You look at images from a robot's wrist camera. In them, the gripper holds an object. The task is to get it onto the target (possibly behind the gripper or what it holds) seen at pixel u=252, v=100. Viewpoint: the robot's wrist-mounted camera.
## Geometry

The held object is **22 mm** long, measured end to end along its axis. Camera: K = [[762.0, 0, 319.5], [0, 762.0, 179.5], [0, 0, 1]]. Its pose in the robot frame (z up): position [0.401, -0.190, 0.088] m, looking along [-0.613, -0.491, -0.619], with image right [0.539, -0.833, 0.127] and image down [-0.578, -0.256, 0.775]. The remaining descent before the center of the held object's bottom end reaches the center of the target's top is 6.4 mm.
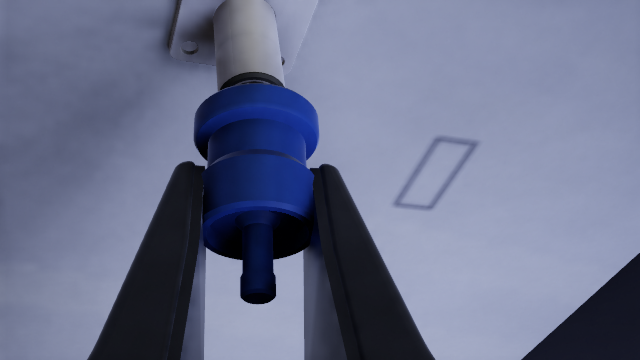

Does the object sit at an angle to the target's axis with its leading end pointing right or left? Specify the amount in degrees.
4.4° right

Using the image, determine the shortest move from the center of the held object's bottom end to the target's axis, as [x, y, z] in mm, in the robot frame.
[-2.9, -1.6, 0.0]

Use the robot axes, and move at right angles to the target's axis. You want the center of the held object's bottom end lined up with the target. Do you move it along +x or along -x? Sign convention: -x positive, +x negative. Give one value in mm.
2.9

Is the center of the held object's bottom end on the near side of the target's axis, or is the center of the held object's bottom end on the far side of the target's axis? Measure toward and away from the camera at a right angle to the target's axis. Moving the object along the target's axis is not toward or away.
Near side

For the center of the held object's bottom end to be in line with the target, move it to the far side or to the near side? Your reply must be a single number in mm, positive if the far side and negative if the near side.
3.3

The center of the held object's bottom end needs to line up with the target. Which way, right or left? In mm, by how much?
0.2 mm left

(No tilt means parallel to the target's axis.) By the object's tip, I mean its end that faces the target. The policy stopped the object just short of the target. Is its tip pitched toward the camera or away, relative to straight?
Its tip is pitched toward the camera.

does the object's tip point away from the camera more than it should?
no

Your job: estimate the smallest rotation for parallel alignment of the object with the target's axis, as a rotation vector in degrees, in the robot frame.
[0, 8, 0]

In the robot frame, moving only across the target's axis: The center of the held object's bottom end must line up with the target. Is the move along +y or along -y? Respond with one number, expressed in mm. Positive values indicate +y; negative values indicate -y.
-1.6
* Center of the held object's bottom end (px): [256, 119]
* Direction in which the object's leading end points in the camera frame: [-0.05, -0.85, 0.53]
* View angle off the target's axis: 45.2°
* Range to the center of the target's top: 9.4 cm
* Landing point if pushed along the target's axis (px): [252, 80]
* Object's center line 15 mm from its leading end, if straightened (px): [268, 227]
